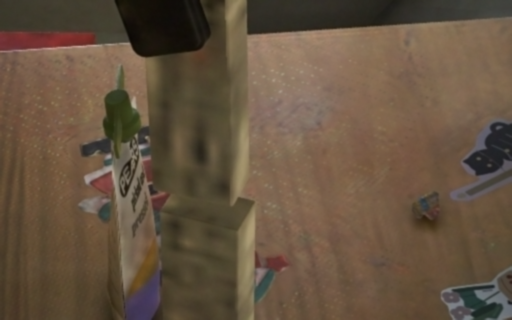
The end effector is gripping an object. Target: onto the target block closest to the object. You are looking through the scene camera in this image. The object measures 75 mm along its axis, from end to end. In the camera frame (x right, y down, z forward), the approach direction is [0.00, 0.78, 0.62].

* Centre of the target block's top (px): [207, 205]
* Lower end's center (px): [201, 183]
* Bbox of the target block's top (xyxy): [158, 180, 256, 231]
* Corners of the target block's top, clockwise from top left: [178, 180], [256, 199], [238, 231], [158, 211]
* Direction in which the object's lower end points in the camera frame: [0.02, 0.79, 0.61]
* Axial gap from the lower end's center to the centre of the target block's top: 8.0 mm
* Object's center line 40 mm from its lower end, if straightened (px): [199, 72]
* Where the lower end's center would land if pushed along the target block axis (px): [202, 204]
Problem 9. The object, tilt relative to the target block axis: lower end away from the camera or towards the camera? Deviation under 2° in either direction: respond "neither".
neither
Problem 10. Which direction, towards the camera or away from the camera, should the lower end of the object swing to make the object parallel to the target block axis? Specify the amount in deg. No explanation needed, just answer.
0°
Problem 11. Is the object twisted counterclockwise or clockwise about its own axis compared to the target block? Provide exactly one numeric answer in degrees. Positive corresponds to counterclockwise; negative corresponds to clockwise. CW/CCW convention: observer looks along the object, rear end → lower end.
+1
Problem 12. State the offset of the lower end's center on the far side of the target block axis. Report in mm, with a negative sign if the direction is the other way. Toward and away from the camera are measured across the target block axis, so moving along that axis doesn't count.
+0.4
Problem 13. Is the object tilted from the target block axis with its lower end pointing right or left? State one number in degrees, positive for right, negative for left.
+1
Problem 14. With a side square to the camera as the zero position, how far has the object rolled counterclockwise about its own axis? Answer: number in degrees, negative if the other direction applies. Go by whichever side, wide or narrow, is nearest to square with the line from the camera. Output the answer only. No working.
-23
